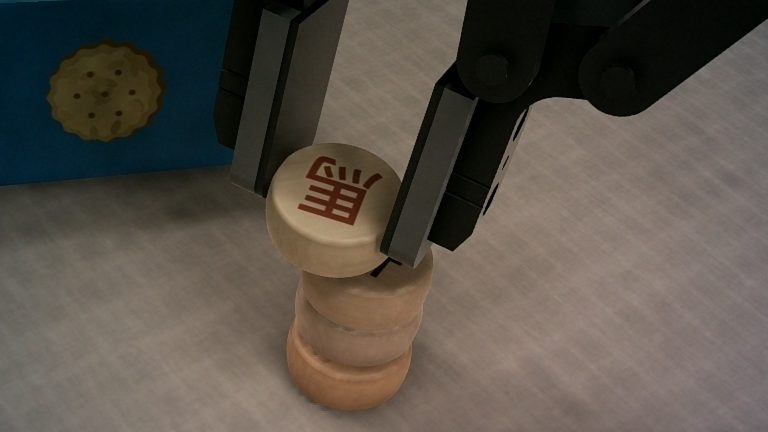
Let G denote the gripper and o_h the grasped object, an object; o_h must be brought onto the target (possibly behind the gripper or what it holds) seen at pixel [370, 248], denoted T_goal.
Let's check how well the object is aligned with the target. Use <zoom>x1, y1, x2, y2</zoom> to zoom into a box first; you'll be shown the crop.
<zoom>80, 30, 460, 410</zoom>
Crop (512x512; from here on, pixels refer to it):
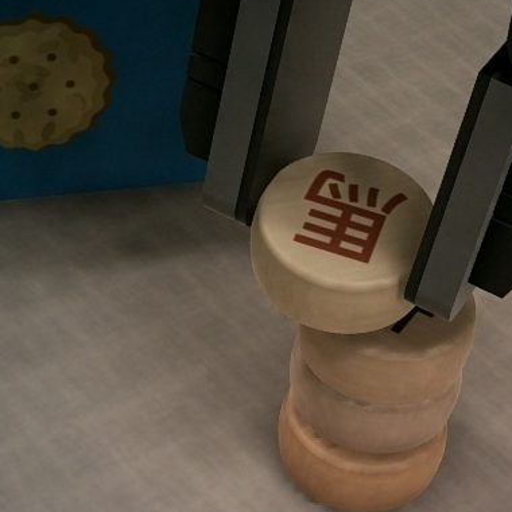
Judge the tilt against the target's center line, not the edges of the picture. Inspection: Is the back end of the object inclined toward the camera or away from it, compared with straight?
The back end is inclined 8° toward the camera.
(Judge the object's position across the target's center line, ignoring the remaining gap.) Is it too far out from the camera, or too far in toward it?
Too far in toward the camera, 2.1 mm.
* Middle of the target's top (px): (391, 293)
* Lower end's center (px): (340, 266)
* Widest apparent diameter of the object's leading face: 179 px
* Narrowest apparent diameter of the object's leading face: 136 px
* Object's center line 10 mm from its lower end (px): (348, 218)
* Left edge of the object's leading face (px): (252, 249)
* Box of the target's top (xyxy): [305, 236, 476, 356]
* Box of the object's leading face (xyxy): [251, 199, 427, 337]
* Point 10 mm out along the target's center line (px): (402, 241)
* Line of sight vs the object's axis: 40 degrees
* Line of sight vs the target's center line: 47 degrees
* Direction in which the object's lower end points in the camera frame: [-0.15, 0.64, 0.75]
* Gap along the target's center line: 5.4 mm
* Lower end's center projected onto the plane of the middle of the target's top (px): (335, 294)
